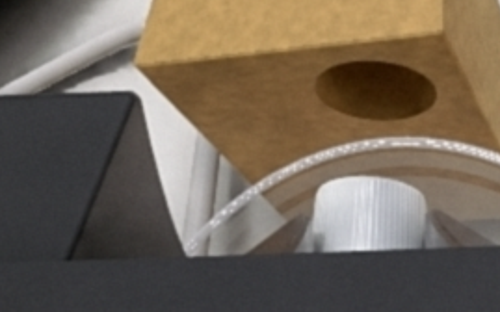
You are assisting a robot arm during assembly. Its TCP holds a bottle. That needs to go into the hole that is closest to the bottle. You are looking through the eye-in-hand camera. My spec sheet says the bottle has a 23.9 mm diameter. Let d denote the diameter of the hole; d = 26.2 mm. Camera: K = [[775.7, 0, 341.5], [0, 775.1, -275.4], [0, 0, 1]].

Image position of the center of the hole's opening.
(375, 92)
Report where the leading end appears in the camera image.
(370, 196)
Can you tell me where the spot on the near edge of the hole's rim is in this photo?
(376, 61)
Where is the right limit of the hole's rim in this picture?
(436, 96)
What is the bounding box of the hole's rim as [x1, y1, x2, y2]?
[314, 60, 437, 120]
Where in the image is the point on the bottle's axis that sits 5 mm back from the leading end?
(369, 226)
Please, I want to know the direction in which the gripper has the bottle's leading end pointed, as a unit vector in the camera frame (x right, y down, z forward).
[0.07, -0.63, 0.77]
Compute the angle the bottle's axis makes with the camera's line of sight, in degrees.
71 degrees
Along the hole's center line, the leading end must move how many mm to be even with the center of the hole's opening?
20.9 mm
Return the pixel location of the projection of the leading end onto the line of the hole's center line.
(370, 200)
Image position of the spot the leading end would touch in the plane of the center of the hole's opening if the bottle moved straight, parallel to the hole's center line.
(375, 88)
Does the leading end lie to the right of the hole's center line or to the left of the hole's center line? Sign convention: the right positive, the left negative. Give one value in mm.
0.1
